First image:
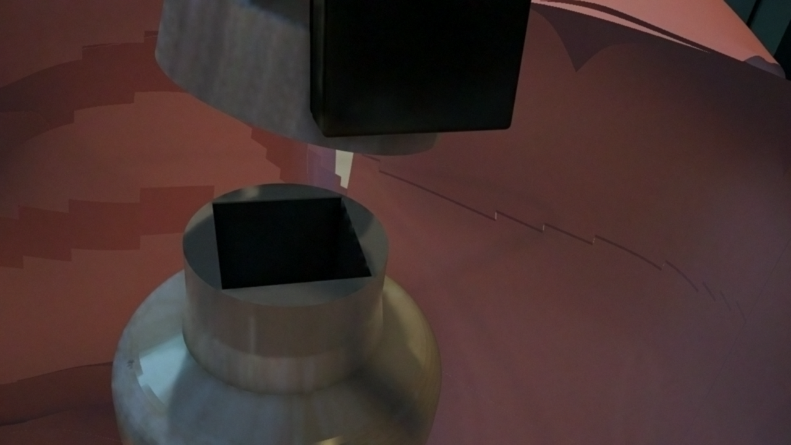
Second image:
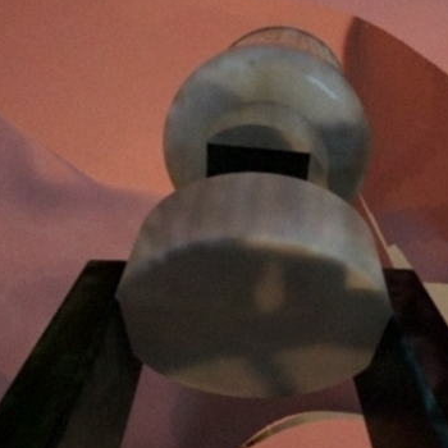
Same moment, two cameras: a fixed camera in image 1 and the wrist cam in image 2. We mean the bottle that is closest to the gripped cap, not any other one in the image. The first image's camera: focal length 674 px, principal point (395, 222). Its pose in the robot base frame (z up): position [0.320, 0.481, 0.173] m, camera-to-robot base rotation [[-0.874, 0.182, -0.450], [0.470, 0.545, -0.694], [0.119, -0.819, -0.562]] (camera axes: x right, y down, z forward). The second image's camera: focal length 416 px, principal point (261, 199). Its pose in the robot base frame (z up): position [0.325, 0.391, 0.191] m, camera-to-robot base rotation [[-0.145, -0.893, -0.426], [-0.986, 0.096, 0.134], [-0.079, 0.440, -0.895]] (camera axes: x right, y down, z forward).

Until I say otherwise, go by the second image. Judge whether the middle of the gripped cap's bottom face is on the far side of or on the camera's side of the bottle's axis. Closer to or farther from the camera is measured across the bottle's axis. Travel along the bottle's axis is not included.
far side

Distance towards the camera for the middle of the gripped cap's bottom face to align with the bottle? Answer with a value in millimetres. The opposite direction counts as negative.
+1.8

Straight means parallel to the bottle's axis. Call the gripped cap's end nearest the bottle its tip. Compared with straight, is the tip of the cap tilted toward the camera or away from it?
The tip is tilted 13° toward the camera.

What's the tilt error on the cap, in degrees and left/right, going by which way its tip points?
5° left

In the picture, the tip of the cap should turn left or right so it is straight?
right
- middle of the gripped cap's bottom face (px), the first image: (305, 87)
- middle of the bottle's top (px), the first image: (288, 236)
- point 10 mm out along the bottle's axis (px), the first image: (290, 180)
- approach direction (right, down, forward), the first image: [-0.12, 0.82, 0.56]
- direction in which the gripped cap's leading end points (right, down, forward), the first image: [-0.32, 0.84, 0.43]
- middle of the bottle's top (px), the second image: (255, 195)
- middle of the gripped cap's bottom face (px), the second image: (255, 268)
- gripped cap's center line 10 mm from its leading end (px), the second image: (252, 321)
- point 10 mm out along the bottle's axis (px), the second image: (250, 217)
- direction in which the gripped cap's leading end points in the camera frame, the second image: [0.03, -0.64, 0.77]
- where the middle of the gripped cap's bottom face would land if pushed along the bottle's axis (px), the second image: (265, 204)
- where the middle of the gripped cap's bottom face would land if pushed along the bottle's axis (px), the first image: (299, 226)
